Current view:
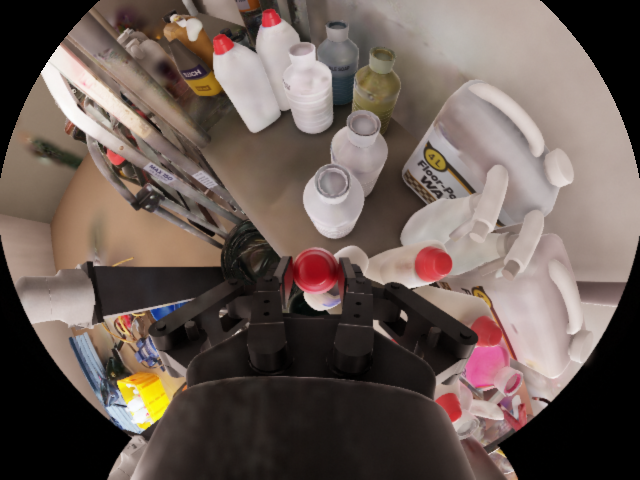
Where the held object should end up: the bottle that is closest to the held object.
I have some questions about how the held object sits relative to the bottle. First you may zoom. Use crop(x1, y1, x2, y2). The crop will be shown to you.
crop(270, 230, 370, 330)
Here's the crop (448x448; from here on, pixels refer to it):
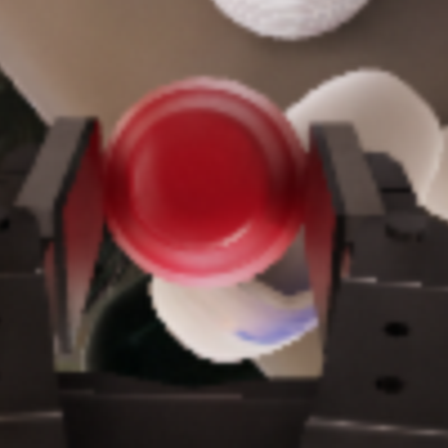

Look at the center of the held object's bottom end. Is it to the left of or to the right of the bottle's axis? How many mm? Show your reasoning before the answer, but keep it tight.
Leading end at (204, 183), bottle at (292, 239)
Gap along the axis ≈ 27.8 mm
Pushed straight on, it lands at (217, 177)
Its miss has a component of 74.9 px left
Scale that way ≈ 5.17 px/mm
Offset = 74.9 / 5.17 = 14.5 mm
Final answer: Left, 14.5 mm

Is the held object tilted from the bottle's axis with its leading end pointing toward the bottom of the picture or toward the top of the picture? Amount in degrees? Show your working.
Leading end at (204, 183)
20 mm back along its center line: (200, 181)
If it were straight, that would be at (191, 188)
The difference has a component of 7.2 px toward the top of the picture
At about 6.81 px/mm, that's 7.2 / 6.81 = 1.1 mm
Its rear end leans asin(1.1 / 20) = 3° that way, so its leading end points toward the bottom of the picture
Final answer: Down, 3°

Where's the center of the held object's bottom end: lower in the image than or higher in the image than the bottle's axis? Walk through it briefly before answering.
Leading end at (204, 183), bottle at (292, 239)
Gap along the axis ≈ 27.8 mm
Pushed straight on, it lands at (217, 177)
Its miss has a component of 62.1 px toward the top of the picture
Scale that way ≈ 5.15 px/mm
Offset = 62.1 / 5.15 = 12.1 mm
Final answer: Higher
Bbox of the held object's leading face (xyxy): [100, 78, 309, 287]
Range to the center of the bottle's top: 19.5 cm
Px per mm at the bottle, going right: 5.2
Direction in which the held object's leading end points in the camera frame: [0.01, 0.15, 0.99]
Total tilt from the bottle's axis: 5°
